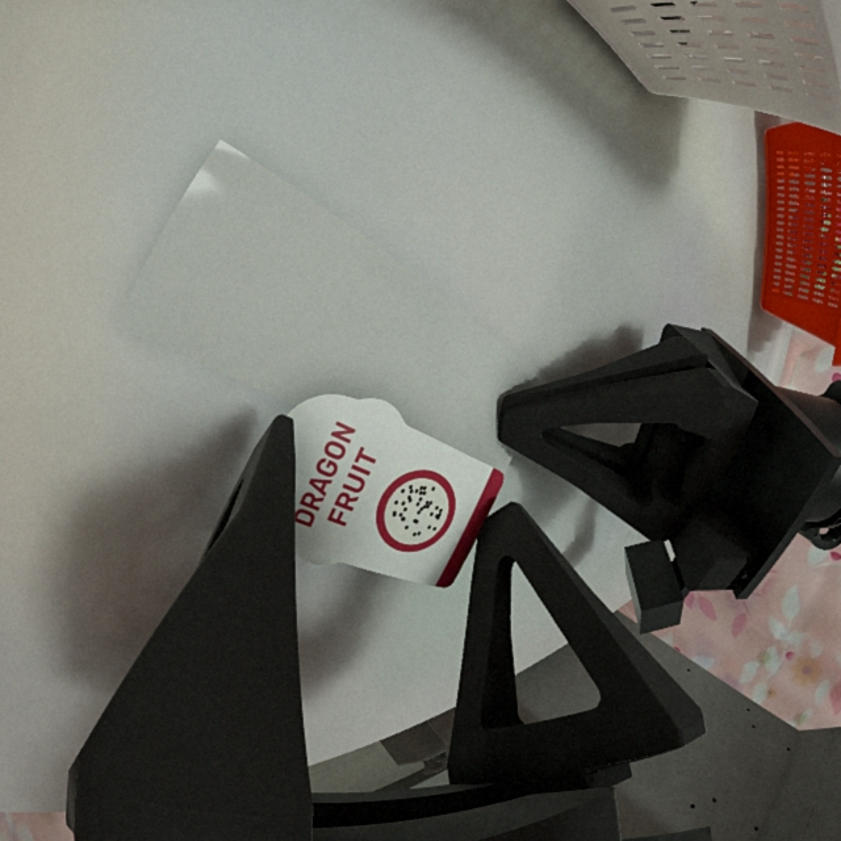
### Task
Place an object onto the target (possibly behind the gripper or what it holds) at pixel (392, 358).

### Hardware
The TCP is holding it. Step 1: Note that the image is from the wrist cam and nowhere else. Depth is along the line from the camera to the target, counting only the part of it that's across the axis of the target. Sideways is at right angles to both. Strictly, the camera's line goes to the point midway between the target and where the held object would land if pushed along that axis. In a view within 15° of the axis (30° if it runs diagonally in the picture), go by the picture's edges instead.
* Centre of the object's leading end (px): [384, 499]
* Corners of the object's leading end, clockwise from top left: [302, 374], [506, 474], [449, 590], [235, 524]
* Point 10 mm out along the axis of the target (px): [412, 366]
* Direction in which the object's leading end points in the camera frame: [-0.42, -0.16, 0.89]

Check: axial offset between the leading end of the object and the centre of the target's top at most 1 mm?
No
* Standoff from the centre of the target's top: 20.0 mm
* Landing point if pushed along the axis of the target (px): [350, 466]

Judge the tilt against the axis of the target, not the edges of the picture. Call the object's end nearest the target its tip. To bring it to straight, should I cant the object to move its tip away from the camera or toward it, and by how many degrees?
Tip toward the camera, 15°

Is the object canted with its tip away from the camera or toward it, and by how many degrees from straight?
Tip away from the camera, 15°

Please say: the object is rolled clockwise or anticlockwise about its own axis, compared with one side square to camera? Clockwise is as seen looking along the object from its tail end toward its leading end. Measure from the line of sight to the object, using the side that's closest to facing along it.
Anticlockwise

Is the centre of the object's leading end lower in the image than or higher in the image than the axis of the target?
Lower

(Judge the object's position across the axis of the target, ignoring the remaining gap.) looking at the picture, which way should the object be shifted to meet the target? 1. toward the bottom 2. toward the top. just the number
2

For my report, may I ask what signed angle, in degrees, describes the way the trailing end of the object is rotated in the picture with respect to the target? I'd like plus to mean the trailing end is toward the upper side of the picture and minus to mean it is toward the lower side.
+4°

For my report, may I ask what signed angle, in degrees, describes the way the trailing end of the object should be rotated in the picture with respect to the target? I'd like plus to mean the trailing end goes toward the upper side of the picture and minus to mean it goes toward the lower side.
-4°
